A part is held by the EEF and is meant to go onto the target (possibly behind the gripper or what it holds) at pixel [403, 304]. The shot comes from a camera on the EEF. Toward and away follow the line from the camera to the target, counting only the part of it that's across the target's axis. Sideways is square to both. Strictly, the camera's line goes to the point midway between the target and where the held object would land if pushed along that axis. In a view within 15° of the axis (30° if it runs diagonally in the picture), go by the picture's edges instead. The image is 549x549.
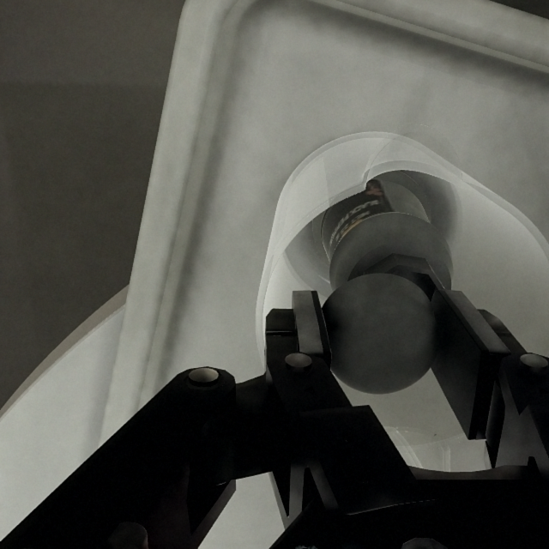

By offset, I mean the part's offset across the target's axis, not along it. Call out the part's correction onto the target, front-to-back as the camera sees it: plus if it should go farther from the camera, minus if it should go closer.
+4 mm
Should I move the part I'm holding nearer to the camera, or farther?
I should move it farther.
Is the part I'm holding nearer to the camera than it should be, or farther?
It's nearer than it should be.
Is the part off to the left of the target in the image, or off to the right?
It's off to the left.
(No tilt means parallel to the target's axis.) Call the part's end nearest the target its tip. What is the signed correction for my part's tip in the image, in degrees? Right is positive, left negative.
2°
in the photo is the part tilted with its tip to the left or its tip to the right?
left
